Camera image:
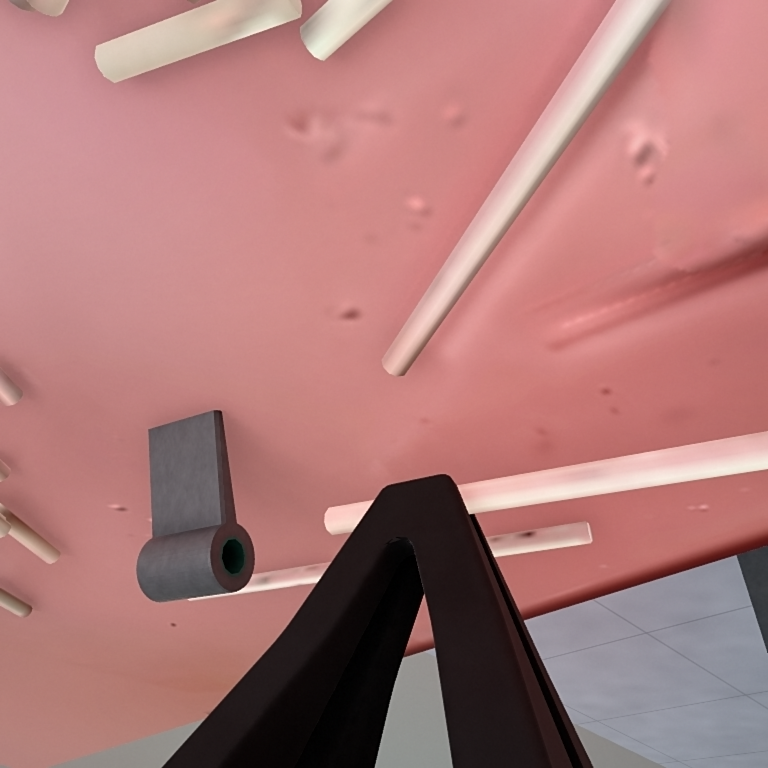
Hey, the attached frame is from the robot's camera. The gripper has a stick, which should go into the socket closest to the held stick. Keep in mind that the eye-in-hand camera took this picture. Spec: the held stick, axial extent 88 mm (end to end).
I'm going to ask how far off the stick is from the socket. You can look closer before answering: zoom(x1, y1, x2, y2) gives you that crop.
zoom(140, 390, 380, 630)
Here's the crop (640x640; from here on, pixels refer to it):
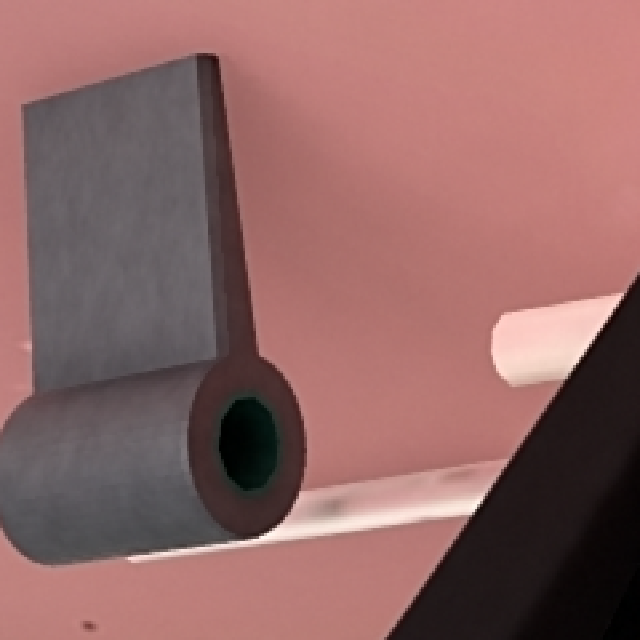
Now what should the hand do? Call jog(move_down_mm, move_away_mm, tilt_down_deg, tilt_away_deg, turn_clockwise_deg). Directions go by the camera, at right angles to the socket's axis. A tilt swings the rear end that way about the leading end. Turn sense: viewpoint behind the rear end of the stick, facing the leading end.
jog(3.7, -2.2, -1, 2, 0)
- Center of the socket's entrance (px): (249, 443)
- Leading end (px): (509, 350)
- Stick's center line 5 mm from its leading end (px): (563, 341)
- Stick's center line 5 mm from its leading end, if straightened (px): (564, 340)
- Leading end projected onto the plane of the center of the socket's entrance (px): (261, 395)
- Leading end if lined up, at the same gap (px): (501, 401)
